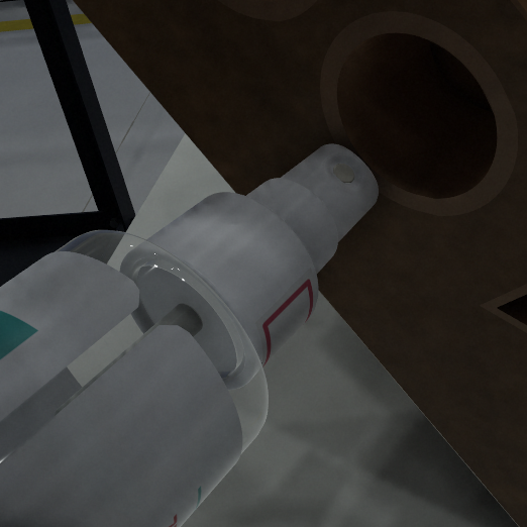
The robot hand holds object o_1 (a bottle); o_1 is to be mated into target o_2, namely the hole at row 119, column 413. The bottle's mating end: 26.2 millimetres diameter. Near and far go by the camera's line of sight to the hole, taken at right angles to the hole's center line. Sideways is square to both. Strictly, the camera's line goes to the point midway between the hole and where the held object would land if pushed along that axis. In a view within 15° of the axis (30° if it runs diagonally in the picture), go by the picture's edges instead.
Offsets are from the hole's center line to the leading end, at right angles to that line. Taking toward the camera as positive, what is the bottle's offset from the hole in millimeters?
-19 mm

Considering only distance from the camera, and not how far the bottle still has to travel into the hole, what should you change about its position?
Move it closer to the camera

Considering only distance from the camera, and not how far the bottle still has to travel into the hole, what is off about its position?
It is too far from the camera
